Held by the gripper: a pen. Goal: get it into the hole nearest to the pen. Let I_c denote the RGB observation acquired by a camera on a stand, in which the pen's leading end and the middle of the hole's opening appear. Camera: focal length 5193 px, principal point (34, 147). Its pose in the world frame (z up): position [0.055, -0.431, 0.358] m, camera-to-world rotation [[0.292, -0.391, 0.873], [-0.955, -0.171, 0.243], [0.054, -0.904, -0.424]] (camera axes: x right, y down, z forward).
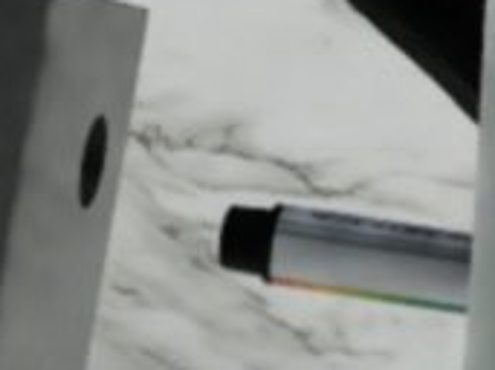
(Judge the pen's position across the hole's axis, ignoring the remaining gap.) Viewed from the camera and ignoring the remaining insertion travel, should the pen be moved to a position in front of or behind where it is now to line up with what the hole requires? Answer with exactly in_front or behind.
in_front

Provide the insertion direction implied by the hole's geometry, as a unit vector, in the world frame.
[0.00, 1.00, 0.00]

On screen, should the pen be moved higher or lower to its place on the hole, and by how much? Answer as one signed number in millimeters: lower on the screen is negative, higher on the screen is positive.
+6.8 mm

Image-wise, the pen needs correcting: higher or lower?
Higher

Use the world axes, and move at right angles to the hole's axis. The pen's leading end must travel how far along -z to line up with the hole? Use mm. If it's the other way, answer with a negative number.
-7.5

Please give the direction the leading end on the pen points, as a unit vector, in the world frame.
[0.00, 1.00, -0.03]

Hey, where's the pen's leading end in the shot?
(225, 236)

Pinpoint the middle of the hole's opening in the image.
(93, 161)

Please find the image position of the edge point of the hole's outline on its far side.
(104, 163)

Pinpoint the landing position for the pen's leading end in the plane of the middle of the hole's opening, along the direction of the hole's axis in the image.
(89, 211)
